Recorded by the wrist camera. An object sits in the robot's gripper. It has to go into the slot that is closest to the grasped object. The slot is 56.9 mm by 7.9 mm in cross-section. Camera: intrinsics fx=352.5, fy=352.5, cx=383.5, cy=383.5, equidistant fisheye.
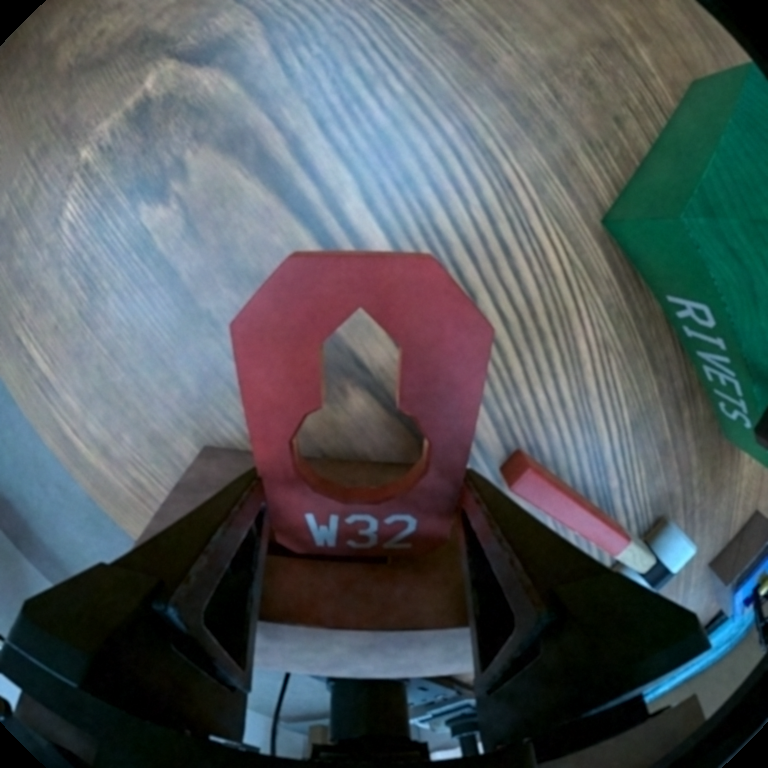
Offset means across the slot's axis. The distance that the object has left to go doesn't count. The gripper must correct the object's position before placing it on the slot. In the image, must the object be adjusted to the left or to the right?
To the left
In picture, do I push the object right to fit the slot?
No
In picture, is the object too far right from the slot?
Yes
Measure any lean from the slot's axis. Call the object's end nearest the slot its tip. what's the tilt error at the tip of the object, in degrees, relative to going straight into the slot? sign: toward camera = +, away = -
-9°
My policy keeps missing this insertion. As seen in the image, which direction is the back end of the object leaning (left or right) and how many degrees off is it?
Left, 4 degrees
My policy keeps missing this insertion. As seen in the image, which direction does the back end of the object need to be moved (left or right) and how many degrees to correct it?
Right, 4 degrees
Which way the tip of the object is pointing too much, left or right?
It points too much to the right.
